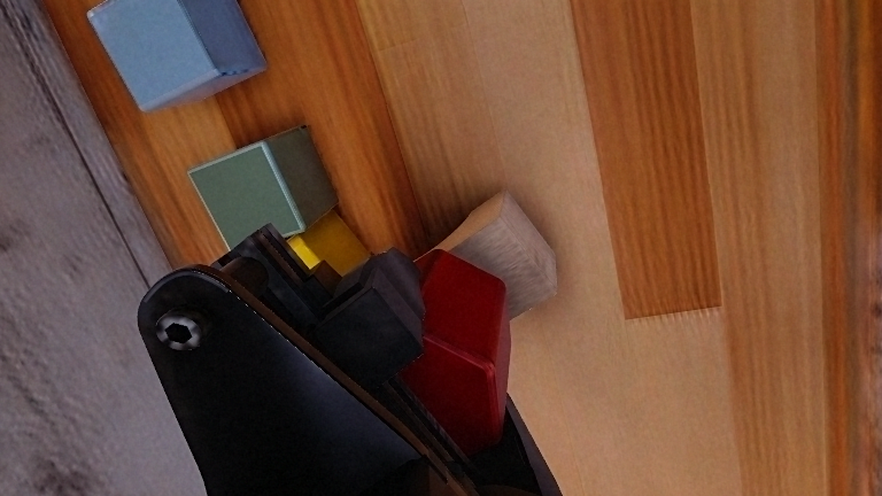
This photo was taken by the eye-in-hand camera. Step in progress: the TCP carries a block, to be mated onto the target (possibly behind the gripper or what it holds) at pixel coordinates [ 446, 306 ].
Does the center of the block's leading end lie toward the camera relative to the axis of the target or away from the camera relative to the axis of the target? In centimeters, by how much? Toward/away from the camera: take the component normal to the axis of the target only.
toward, 0.19 cm

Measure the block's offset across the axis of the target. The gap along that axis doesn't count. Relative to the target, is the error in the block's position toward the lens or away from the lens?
Toward the lens

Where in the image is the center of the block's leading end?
(444, 314)

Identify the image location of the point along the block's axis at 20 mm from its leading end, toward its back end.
(430, 352)

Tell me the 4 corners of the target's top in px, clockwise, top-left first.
(346, 318), (499, 215), (559, 294), (403, 382)

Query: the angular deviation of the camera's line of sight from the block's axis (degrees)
31°

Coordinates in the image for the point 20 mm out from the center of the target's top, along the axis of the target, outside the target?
(434, 342)

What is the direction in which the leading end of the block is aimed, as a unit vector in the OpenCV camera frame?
[0.18, -0.37, 0.91]

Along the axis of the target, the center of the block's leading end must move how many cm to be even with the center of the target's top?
0.77 cm

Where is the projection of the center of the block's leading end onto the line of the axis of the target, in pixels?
(442, 319)

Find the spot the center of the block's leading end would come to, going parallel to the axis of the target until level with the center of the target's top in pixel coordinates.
(448, 301)

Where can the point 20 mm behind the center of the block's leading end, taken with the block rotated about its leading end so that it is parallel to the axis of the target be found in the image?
(430, 353)
